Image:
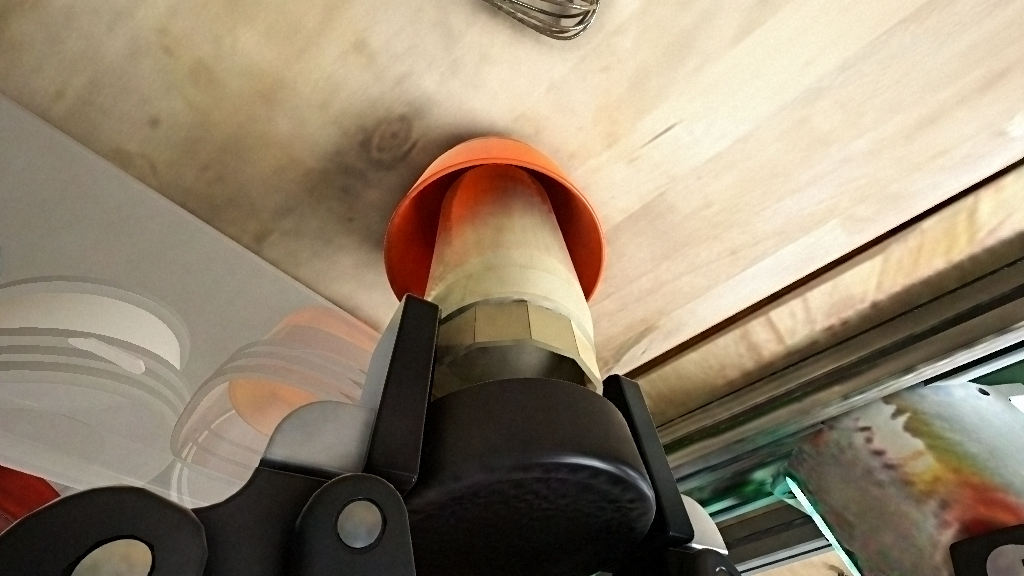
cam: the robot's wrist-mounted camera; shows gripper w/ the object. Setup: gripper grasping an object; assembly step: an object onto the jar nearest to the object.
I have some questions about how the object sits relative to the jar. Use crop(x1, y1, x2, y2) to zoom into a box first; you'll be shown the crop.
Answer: crop(340, 206, 710, 576)
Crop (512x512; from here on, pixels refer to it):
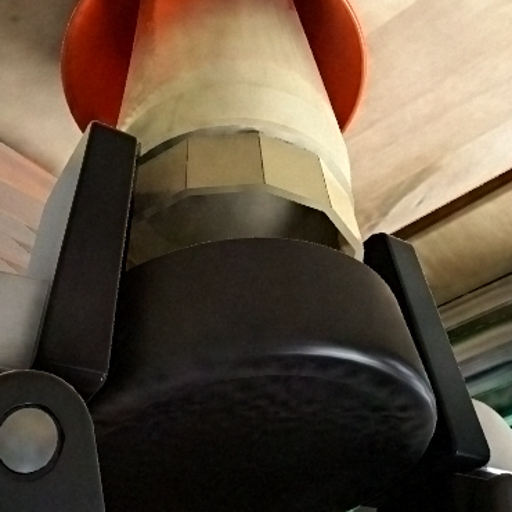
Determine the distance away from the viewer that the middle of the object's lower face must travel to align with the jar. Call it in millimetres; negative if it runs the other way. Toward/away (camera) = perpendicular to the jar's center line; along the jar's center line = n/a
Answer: -0.5
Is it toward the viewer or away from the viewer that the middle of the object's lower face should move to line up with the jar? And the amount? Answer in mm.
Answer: 0.5 mm toward
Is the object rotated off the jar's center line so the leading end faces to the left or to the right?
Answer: Left
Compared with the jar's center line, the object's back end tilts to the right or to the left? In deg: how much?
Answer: 3.0° right
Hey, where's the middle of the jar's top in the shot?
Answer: [233, 281]
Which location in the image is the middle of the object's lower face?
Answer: [234, 351]
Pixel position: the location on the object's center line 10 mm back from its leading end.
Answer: [242, 422]
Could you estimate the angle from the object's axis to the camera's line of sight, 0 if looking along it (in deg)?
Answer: 58.3
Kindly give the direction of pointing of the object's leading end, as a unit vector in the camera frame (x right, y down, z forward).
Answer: [-0.10, -0.57, 0.82]
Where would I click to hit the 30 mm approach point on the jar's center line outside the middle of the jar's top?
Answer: [243, 490]
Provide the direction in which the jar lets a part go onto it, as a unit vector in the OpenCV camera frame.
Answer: [-0.05, -0.57, 0.82]
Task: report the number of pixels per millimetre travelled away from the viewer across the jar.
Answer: 3.9
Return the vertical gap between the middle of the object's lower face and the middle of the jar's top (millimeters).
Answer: 12.0
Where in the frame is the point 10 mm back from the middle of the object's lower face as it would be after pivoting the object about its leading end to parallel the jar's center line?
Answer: [238, 422]
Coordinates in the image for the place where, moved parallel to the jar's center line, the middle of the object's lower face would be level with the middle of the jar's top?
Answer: [231, 283]
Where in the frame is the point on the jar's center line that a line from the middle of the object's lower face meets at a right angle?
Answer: [237, 349]
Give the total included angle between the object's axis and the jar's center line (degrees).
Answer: 3.0
